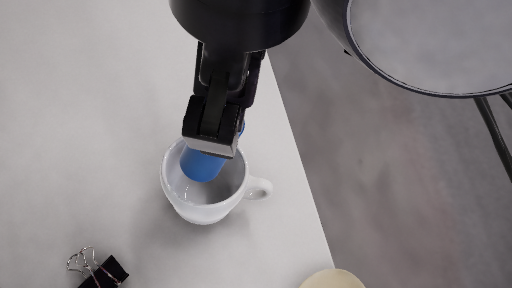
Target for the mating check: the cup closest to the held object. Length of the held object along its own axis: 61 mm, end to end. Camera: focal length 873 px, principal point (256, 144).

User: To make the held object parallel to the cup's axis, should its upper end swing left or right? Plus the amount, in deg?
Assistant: left, 12°
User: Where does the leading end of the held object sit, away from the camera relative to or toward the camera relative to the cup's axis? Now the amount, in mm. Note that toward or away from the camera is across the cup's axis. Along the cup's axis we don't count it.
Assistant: 0.0 mm
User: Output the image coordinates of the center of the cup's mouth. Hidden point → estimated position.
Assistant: (204, 168)
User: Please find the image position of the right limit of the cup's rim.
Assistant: (245, 171)
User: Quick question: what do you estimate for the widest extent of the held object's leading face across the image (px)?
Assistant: 42 px
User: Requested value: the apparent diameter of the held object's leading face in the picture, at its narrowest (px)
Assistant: 36 px
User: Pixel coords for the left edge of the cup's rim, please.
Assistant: (164, 165)
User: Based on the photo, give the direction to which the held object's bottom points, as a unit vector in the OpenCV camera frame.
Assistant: [-0.30, 0.47, 0.83]
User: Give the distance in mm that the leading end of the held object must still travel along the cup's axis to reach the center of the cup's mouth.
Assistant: 5.9 mm
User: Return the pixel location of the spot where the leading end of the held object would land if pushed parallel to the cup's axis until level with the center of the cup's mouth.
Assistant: (199, 167)
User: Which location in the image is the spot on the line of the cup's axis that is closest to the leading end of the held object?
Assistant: (205, 164)
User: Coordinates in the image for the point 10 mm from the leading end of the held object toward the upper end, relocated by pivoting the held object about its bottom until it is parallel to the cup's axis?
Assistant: (200, 156)
